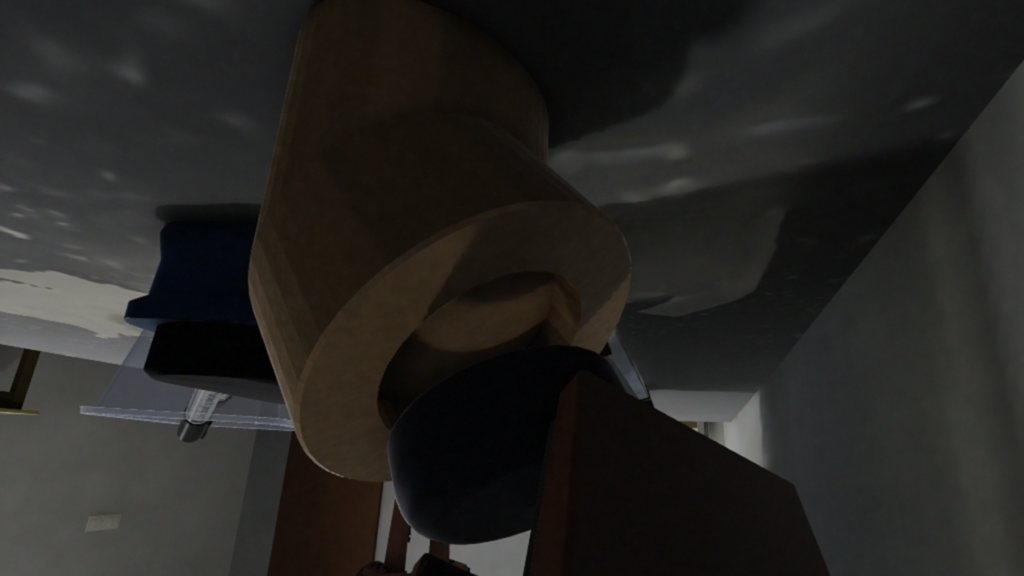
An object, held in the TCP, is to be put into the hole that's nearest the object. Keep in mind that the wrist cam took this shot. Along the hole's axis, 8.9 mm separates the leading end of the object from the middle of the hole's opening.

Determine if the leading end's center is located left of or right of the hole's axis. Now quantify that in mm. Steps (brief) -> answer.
Leading end at (505, 417), hole at (488, 362)
Gap along the axis ≈ 8.9 mm
Pushed straight in, it lands at (475, 372)
Its miss has a component of 16.0 px left
Scale that way ≈ 6.54 px/mm
Offset = 16.0 / 6.54 = 2.4 mm
=> left, 2.4 mm
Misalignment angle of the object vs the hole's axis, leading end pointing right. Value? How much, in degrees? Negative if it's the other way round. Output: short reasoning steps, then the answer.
Leading end at (505, 417)
10 mm back along its center line: (529, 482)
If it were straight, that would be at (543, 474)
The difference has a component of 16.2 px left
At about 7.66 px/mm, that's 16.2 / 7.66 = 2.1 mm
Its back end leans asin(2.1 / 10) = 12° that way, so its leading end points right
=> +12
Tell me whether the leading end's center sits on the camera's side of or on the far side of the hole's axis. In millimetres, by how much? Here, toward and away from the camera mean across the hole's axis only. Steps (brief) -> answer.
Leading end at (505, 417), hole at (488, 362)
Gap along the axis ≈ 8.9 mm
Pushed straight in, it lands at (475, 372)
Its miss has a component of 1.2 px away from the camera
Scale that way ≈ 3.38 px/mm
Offset = 1.2 / 3.38 = 0.4 mm
=> far side, 0.4 mm
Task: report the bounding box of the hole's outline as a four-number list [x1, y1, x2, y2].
[377, 270, 581, 439]
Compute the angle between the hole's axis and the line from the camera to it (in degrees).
59°
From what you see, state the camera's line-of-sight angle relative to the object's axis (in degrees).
64°
